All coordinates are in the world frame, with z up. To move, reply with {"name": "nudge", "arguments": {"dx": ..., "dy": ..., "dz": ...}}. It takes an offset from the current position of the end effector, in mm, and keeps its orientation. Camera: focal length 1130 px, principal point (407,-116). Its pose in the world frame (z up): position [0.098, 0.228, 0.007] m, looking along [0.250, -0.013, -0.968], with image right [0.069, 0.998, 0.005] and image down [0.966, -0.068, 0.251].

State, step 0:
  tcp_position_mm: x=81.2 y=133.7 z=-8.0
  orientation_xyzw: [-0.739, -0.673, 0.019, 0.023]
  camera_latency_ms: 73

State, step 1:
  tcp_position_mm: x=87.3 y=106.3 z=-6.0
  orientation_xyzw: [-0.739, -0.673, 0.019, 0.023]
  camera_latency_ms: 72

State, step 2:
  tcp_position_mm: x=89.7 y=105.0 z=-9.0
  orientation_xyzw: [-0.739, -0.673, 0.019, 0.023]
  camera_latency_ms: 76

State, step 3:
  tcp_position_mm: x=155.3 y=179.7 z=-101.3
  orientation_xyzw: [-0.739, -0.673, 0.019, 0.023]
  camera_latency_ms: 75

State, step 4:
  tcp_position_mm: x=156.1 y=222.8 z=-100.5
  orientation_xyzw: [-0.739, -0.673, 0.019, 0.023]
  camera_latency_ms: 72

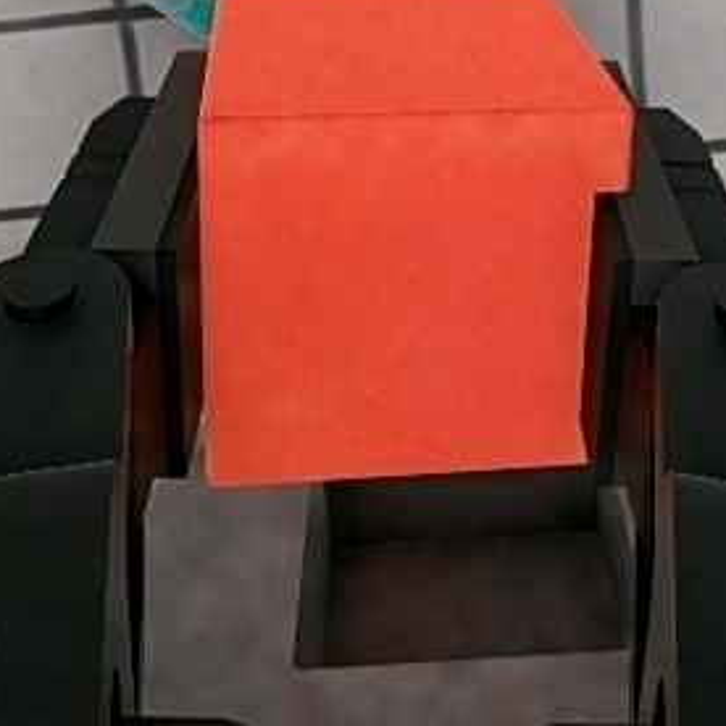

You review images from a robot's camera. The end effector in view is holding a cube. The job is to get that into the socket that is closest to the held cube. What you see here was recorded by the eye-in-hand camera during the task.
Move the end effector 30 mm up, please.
{"name": "nudge", "arguments": {"dx": 0.0, "dy": 0.0, "dz": 30.0}}
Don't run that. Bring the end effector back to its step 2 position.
{"name": "nudge", "arguments": {"dx": -66.4, "dy": -117.8, "dz": 91.5}}
